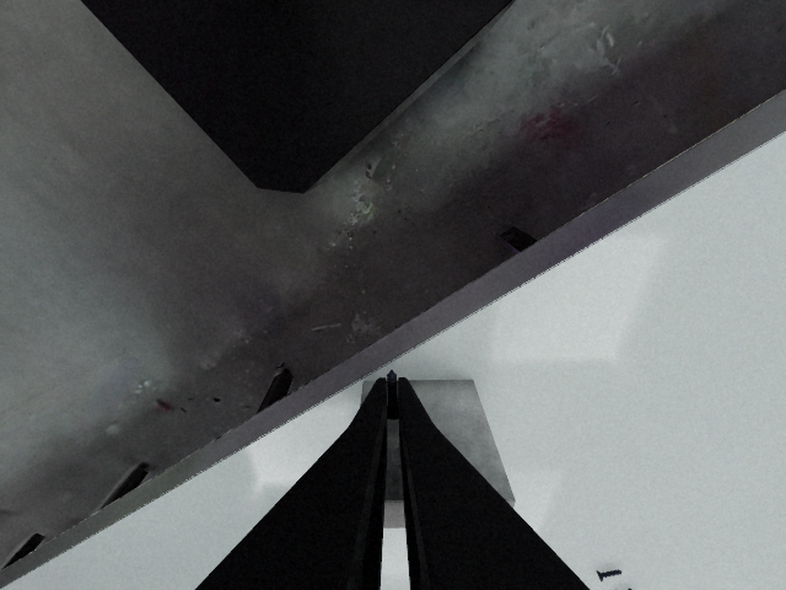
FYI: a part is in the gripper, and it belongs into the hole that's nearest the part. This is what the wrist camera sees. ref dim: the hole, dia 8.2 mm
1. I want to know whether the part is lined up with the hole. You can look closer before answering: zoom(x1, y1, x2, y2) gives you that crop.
zoom(290, 330, 450, 490)
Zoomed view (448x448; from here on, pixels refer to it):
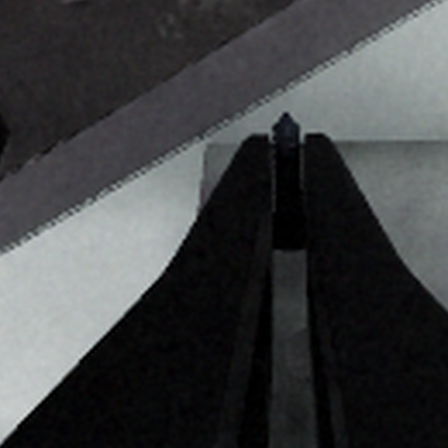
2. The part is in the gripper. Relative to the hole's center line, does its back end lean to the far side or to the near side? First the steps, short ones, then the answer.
If it were straight, the part would be seen about 42° from end-on
It's seen about 47° from end-on
Its back end leans 47 - 42 = 5° to the far side, so its leading end points to the near side
Final answer: Far side
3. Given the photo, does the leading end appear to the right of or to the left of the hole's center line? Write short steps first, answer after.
Leading end at [289, 231], hole at [313, 353]
Gap along the axis ≈ 19.7 mm
Pushed straight in, it lands at [291, 329]
Its miss has a component of 21.1 px left
Scale that way ≈ 7.16 px/mm
Offset = 21.1 / 7.16 = 2.9 mm
Final answer: Left
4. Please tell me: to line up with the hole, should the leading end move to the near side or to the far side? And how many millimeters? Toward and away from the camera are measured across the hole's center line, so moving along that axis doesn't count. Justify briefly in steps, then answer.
Leading end at [289, 231], hole at [313, 353]
Gap along the axis ≈ 19.7 mm
Pushed straight in, it lands at [291, 329]
Its miss has a component of 23.9 px to the far side
Scale that way ≈ 6.59 px/mm
Offset = 23.9 / 6.59 = 3.6 mm
Final answer: 3.6 mm to the near side
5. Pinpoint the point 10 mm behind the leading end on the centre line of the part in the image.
[287, 169]
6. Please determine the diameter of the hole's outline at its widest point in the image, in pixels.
60
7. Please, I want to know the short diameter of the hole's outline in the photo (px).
54
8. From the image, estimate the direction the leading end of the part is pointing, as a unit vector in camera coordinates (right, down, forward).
[0.02, 0.93, 0.36]
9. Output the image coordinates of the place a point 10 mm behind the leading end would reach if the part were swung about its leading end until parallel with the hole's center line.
[288, 175]
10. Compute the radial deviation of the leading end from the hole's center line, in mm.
4.7
